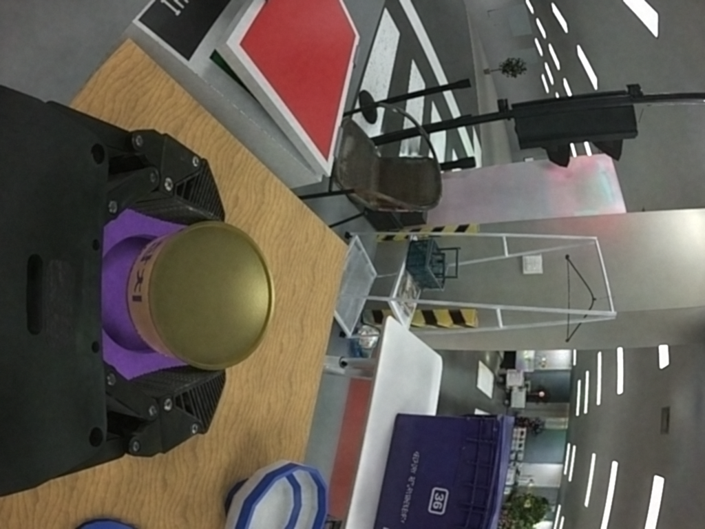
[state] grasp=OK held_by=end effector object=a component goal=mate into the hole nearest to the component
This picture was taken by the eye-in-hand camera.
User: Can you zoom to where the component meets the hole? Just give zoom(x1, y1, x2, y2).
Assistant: zoom(60, 200, 280, 420)
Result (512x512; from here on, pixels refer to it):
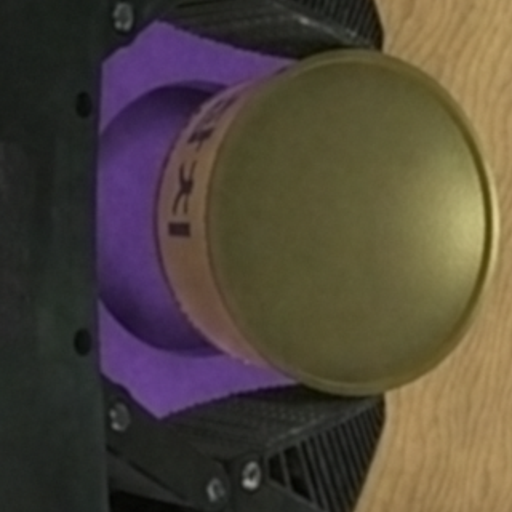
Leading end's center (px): (288, 222)
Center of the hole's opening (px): (203, 219)
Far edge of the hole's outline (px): (313, 222)
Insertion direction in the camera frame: [-0.86, 0.05, 0.51]
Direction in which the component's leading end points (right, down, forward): [-0.81, 0.07, 0.59]
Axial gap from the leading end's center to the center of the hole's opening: 34.1 mm
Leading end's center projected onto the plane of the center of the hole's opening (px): (229, 220)
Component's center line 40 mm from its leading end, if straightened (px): (383, 224)
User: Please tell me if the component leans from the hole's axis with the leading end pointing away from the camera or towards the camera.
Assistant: Away
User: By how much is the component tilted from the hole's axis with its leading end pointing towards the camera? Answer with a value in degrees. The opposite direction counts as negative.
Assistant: -5
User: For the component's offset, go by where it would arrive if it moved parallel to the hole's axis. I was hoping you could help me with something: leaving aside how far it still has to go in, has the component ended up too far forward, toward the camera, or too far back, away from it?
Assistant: back
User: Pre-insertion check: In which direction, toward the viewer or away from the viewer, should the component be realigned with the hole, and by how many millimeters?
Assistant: Toward the viewer, 8.6 mm
